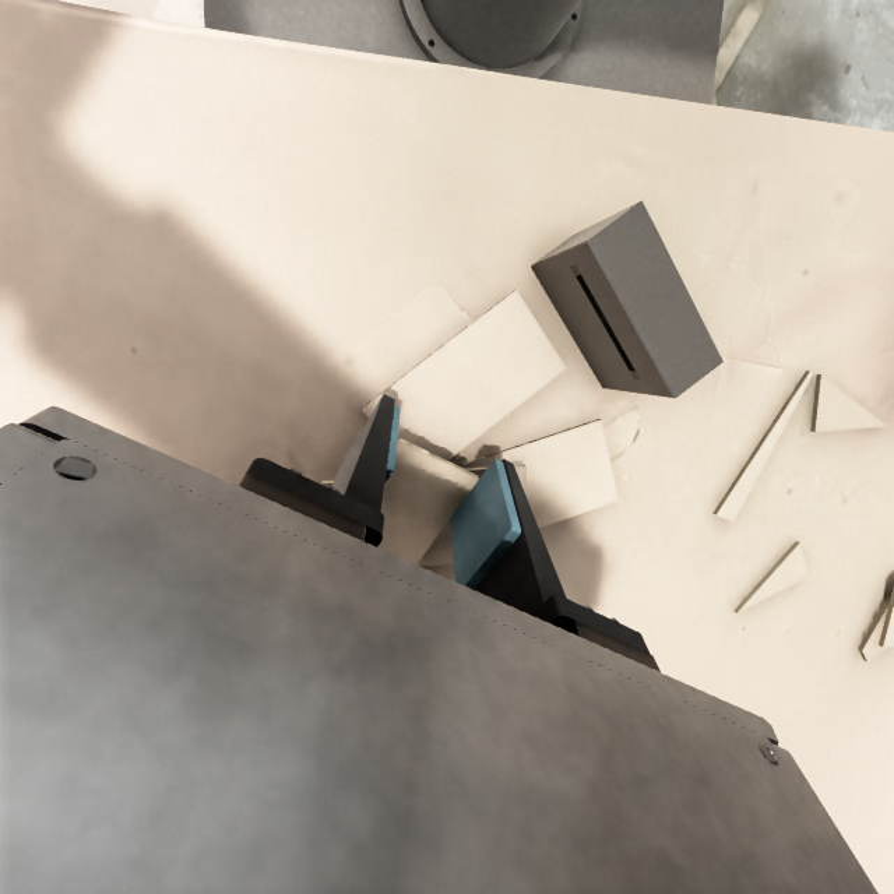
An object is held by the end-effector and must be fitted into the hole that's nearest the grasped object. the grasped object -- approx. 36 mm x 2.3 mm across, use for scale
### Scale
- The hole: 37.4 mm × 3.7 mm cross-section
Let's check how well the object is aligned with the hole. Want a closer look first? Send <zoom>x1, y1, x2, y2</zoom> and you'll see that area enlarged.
<zoom>280, 130, 770, 620</zoom>
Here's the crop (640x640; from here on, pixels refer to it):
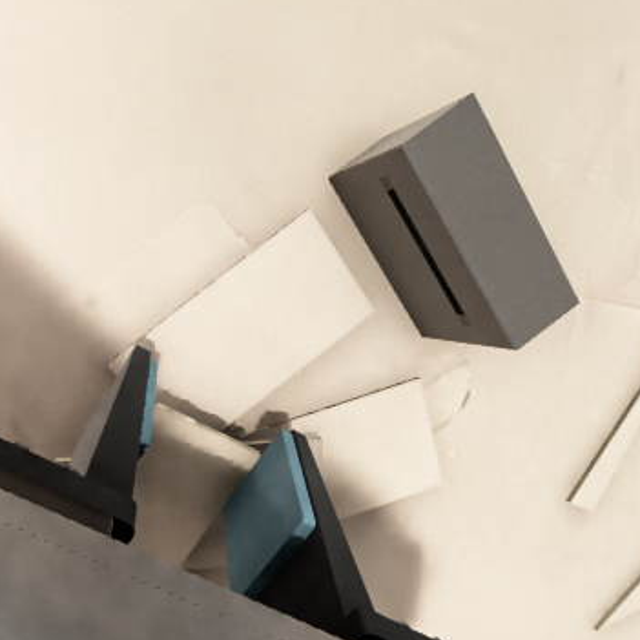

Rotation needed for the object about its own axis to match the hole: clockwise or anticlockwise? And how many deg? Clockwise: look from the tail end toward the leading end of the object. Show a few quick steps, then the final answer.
Across its leading end, its midline runs from (142, 396) to (260, 453)
Matched to the hole, that would run from (142, 390) to (262, 460)
So it's rolled about 12° clockwise
Final answer: 12° anticlockwise

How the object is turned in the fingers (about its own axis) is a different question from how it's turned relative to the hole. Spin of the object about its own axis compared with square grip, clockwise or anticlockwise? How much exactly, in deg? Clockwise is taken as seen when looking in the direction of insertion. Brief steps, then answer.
Across its leading end, its midline runs from (142, 396) to (260, 453)
Square in the fingers, that would run from (142, 392) to (262, 457)
So it's rolled about 7° clockwise
Final answer: 7° clockwise

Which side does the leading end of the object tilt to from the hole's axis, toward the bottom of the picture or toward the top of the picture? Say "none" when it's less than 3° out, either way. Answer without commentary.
Up

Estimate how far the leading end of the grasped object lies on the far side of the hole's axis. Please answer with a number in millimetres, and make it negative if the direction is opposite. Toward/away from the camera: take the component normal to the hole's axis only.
3.9

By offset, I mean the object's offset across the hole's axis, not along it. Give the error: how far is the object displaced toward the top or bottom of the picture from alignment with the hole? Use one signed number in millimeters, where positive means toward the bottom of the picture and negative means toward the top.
+1.2 mm

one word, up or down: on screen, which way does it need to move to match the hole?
up

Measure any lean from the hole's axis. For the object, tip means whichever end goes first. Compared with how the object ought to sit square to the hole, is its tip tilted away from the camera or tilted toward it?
Toward it

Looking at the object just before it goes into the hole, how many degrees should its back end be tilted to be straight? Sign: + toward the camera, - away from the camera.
+22°

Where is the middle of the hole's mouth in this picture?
(426, 254)

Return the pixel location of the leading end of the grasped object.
(203, 426)

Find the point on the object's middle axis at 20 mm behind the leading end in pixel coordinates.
(163, 485)

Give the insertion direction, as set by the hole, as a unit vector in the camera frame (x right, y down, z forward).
[0.80, -0.60, 0.06]

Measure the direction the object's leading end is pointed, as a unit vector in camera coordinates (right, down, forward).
[0.54, -0.78, -0.31]

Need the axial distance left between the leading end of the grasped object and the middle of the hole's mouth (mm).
71.3

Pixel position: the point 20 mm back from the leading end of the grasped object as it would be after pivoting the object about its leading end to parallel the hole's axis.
(140, 473)

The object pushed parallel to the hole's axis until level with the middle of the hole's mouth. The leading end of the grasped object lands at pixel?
(423, 261)
